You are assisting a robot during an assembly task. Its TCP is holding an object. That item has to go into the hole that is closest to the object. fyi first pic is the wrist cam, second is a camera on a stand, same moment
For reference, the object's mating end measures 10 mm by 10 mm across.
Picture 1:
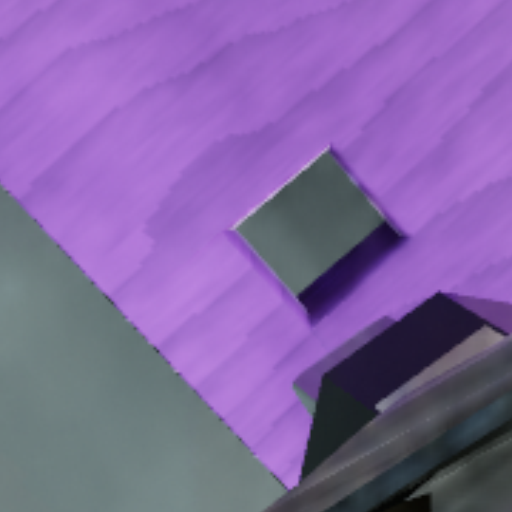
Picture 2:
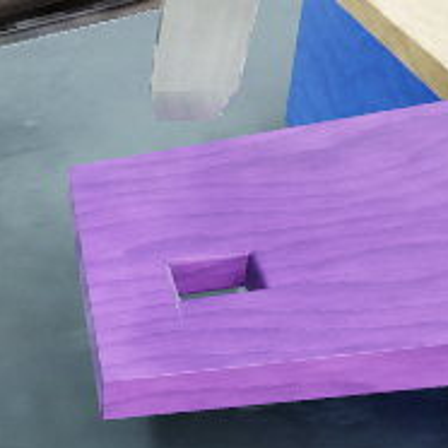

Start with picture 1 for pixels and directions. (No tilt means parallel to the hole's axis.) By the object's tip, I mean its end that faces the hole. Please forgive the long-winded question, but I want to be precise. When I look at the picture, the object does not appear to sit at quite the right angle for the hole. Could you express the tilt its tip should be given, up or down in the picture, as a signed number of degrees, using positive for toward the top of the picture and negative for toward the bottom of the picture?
+5°
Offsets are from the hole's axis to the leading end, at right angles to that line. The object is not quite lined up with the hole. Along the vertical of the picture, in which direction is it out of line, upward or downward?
Downward
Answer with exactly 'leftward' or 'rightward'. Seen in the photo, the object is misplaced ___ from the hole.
leftward
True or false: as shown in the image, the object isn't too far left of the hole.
False
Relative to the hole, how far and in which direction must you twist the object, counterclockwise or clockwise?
Twist it 8° counterclockwise.
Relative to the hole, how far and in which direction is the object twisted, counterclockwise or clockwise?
It's twisted 8° clockwise.
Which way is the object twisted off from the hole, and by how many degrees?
Clockwise, 8°
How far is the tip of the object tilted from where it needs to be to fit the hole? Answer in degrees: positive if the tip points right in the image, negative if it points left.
-5°
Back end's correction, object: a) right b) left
b
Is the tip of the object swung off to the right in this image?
No.
